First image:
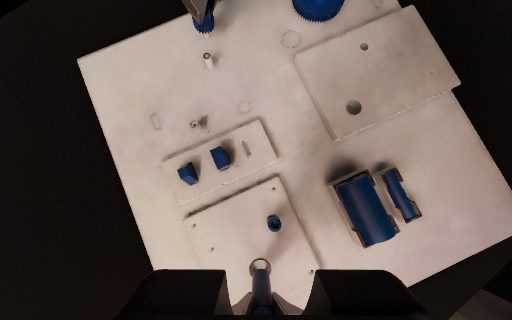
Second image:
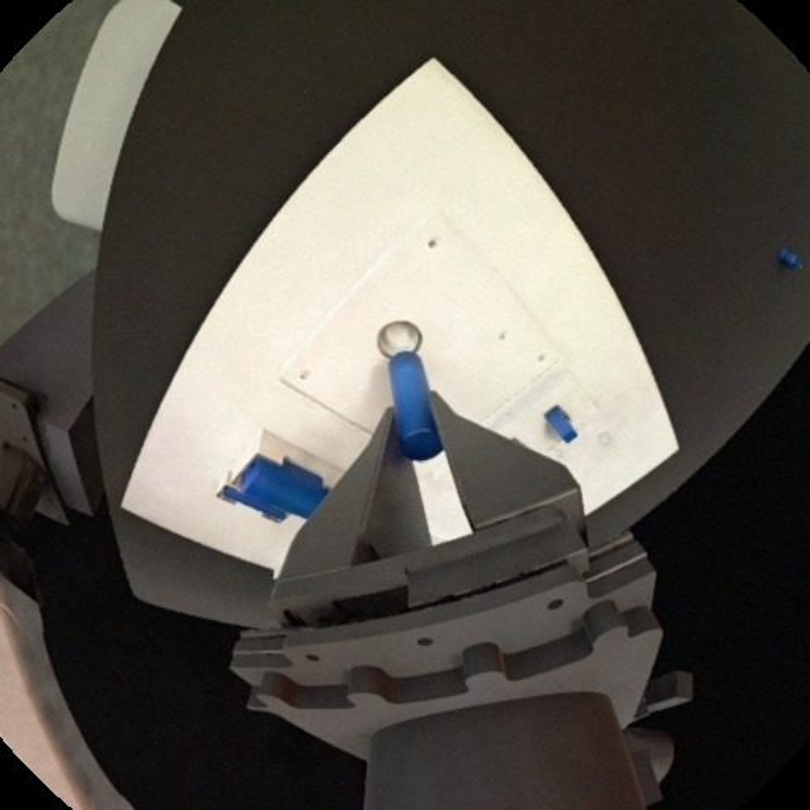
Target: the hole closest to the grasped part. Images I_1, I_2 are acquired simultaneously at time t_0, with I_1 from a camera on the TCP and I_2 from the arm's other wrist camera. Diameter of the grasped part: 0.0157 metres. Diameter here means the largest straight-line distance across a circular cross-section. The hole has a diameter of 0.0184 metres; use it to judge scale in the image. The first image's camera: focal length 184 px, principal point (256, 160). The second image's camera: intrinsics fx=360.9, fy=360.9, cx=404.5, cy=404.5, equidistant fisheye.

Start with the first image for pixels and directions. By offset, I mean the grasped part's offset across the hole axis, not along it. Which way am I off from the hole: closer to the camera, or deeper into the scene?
Closer to the camera.
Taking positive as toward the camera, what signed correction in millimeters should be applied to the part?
-1.9 mm
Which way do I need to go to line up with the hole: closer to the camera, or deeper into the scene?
Deeper into the scene.
